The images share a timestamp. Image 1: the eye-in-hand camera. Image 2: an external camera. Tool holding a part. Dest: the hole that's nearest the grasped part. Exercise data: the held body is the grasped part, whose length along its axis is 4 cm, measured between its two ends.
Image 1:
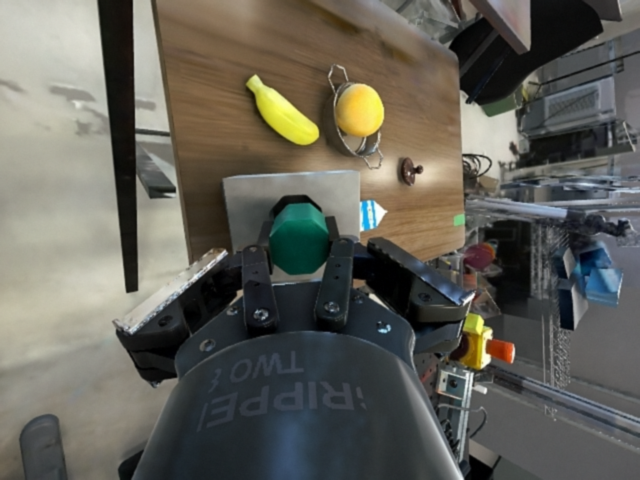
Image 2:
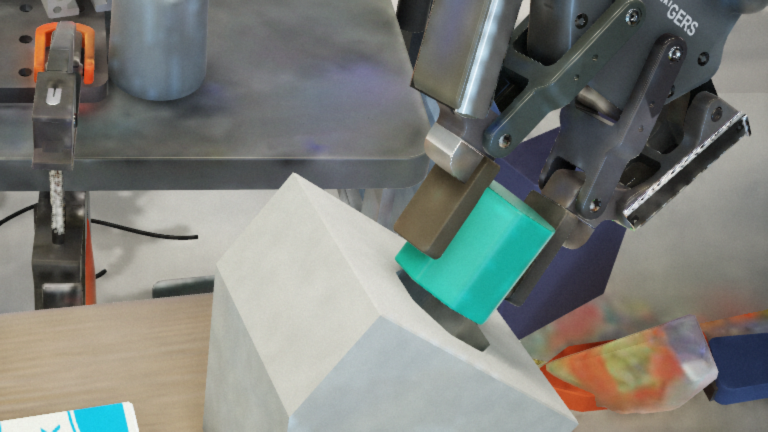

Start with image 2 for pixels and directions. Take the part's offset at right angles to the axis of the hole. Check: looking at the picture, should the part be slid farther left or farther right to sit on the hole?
Farther right
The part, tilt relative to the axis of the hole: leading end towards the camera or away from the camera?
towards
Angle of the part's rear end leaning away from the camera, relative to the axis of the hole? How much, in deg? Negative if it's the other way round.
+4
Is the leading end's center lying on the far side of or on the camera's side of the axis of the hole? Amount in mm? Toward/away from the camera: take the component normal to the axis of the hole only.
1.0 mm to the far side
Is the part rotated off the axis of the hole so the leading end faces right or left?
right
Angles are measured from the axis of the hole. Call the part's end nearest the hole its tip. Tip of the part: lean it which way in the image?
Left
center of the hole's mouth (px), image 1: [296, 220]
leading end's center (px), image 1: [300, 227]
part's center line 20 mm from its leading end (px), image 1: [300, 237]
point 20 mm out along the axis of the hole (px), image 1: [295, 227]
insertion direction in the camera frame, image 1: [-0.05, -0.29, 0.96]
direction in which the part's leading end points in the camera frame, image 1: [-0.06, -0.39, 0.92]
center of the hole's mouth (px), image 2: [443, 308]
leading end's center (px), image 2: [440, 290]
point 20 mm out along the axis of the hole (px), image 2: [482, 266]
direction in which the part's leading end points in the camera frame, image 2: [-0.59, 0.80, 0.13]
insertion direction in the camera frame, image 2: [-0.64, 0.74, 0.21]
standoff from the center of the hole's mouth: 3.8 mm
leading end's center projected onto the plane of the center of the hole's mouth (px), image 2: [433, 298]
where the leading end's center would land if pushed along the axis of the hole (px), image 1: [300, 225]
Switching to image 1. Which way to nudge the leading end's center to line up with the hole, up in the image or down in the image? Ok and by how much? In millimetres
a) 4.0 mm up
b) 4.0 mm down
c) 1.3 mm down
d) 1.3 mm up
a
